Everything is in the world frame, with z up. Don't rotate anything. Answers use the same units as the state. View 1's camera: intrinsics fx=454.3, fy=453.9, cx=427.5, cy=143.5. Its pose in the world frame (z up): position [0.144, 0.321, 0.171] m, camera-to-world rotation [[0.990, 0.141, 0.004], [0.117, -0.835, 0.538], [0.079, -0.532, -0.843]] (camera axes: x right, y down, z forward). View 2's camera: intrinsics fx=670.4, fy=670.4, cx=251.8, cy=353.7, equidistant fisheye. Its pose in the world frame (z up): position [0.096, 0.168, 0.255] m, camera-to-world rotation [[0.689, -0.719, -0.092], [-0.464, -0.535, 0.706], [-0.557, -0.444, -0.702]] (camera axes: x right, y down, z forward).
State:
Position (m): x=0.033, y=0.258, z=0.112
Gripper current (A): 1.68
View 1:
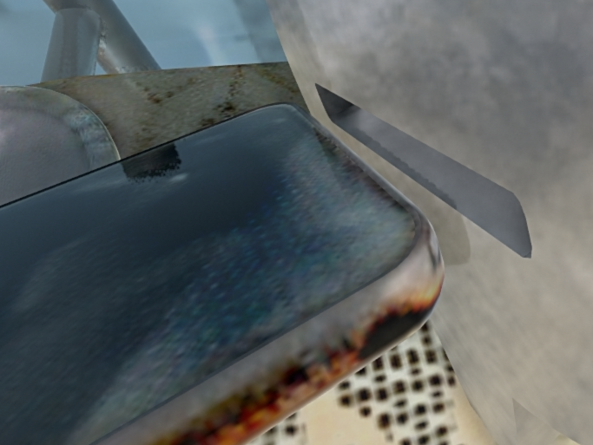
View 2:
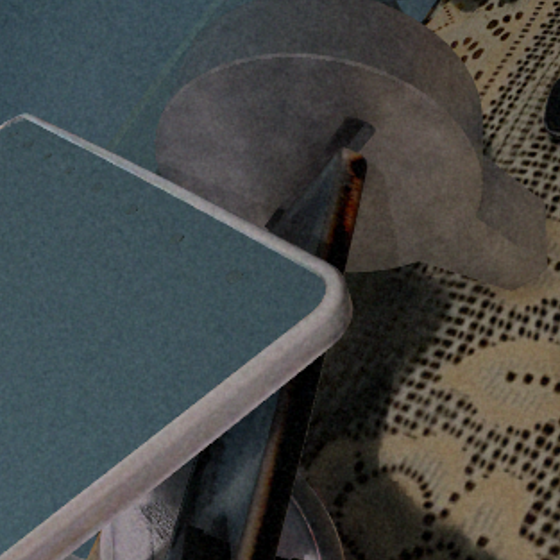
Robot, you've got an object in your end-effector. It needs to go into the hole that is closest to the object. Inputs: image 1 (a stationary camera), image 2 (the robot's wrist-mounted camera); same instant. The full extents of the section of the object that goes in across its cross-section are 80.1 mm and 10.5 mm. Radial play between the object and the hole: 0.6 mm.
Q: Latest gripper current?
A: 1.68 A

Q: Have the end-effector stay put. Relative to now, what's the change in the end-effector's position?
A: x=0.000, y=0.000, z=0.000
